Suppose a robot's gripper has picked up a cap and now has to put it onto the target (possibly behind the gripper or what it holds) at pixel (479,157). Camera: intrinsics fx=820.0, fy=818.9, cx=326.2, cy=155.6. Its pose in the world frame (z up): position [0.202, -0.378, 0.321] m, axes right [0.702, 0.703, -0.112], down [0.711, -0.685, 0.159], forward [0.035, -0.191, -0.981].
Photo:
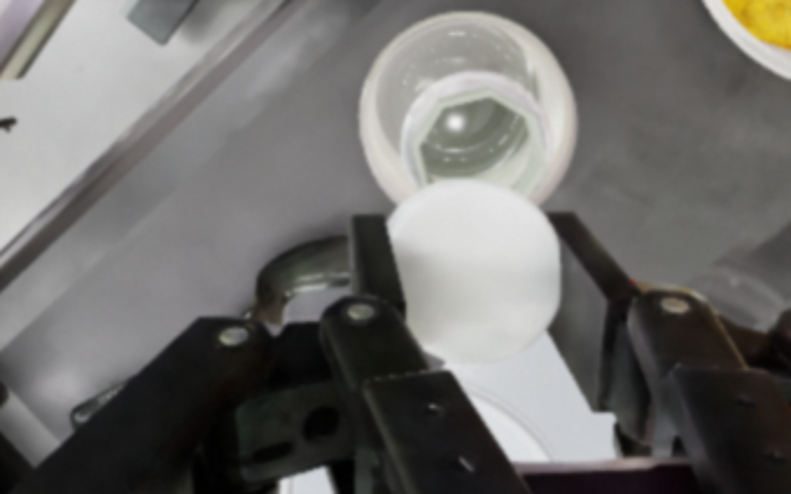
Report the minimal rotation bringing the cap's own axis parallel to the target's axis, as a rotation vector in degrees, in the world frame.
[13, 3, 0]

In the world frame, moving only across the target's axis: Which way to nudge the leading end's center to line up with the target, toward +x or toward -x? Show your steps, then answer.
Move to the right ≈ 4.0 mm, along [0.71, 0.71, 0.00]
Move toward the bottom of the picture ≈ -19.4 mm, along [0.71, -0.71, 0.00]
x: 4.0 × 0.71 + -19.4 × 0.71 = -10.9 mm
Answer: -x

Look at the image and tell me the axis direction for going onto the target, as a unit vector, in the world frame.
[0.00, 0.00, -1.00]

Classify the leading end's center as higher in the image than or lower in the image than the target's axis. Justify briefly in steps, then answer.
Leading end at (461, 264), target at (479, 157)
Gap along the axis ≈ 15.2 mm
Pushed straight on, it lands at (458, 244)
Its miss has a component of 87.5 px toward the bottom of the picture
Scale that way ≈ 4.51 px/mm
Offset = 87.5 / 4.51 = 19.4 mm
Answer: Lower

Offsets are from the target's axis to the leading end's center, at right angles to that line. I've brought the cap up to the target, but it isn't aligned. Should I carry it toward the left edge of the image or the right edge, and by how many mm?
The right edge, 4.0 mm

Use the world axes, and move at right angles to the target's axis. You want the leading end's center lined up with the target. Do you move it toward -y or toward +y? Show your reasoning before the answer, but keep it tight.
Move to the right ≈ 4.0 mm, along [0.71, 0.71, 0.00]
Move toward the bottom of the picture ≈ -19.4 mm, along [0.71, -0.71, 0.00]
y: 4.0 × 0.71 + -19.4 × -0.71 = 16.6 mm
Answer: +y

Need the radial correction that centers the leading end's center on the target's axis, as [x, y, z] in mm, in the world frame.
[-10.9, 16.6, 0.0]

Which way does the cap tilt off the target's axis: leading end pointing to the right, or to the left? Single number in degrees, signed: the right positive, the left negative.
-7

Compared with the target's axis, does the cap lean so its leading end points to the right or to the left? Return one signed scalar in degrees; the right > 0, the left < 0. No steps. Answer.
-7

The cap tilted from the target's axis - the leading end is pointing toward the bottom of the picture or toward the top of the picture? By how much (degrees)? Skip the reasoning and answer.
Down, 11 degrees

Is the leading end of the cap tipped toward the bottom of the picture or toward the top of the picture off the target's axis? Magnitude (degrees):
Down, 11 degrees
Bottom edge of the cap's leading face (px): (462, 351)
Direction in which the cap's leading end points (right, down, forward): [-0.01, 0.04, 1.00]
